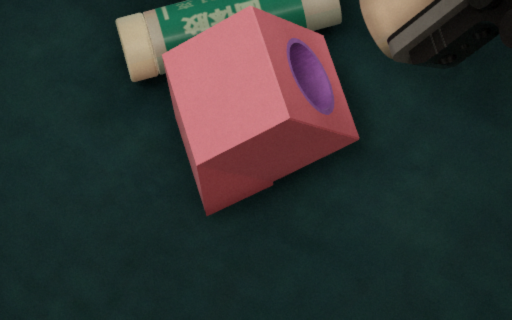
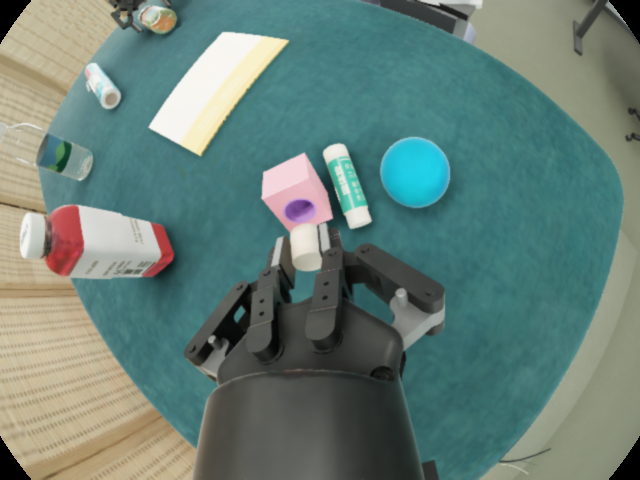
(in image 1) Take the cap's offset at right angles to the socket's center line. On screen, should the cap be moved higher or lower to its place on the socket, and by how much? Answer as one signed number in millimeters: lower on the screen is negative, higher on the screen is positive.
-4.7 mm

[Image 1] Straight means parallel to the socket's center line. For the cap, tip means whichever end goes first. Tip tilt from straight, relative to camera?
2° toward the camera.

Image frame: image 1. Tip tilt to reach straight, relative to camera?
2° away from the camera.
